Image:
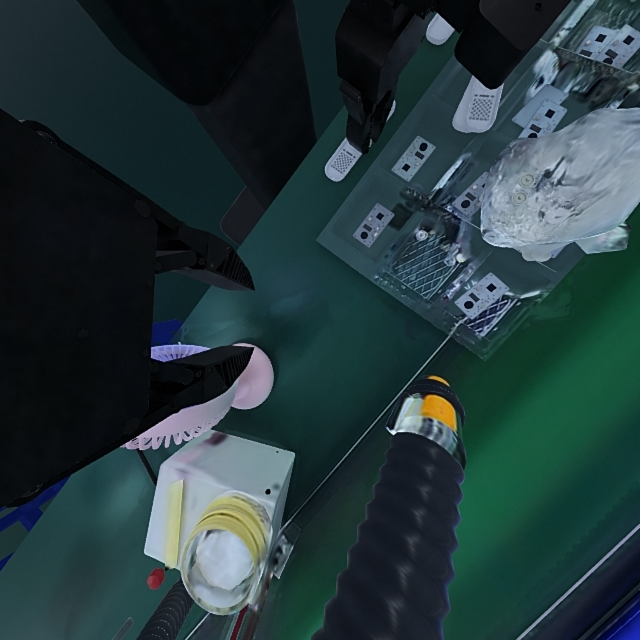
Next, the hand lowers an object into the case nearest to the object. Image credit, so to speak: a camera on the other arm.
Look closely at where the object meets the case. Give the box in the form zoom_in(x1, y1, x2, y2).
zoom_in(280, 80, 430, 230)
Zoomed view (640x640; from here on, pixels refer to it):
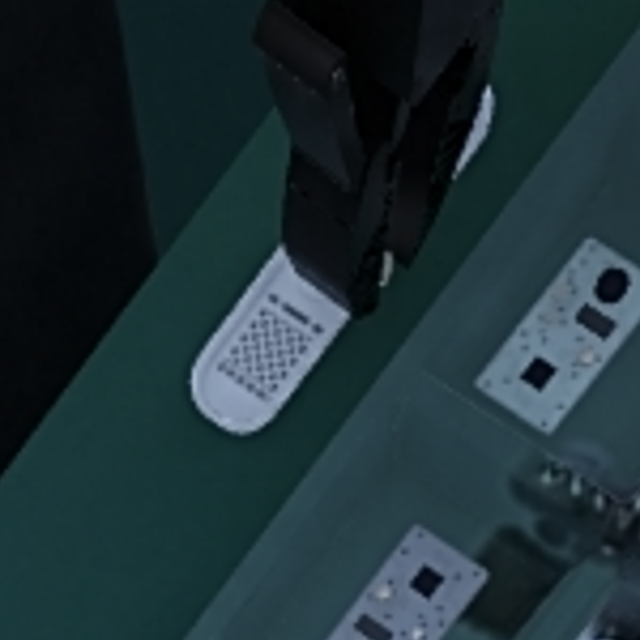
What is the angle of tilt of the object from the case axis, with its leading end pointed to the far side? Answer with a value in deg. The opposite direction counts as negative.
+1.5
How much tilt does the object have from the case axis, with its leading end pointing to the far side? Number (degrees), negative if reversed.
+1.5
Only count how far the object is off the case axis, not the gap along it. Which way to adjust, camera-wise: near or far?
Far.
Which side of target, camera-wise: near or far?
Near.
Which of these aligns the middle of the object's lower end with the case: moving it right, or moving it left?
left
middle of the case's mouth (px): x=338, y=245
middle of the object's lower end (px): x=365, y=268
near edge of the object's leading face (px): x=363, y=294
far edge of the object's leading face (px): x=368, y=243
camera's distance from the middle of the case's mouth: 44.6 cm
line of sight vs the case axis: 41.5 deg
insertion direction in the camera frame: [0.13, 0.00, 0.99]
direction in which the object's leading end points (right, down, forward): [0.14, -0.02, 0.99]
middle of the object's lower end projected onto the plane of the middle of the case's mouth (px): x=365, y=270
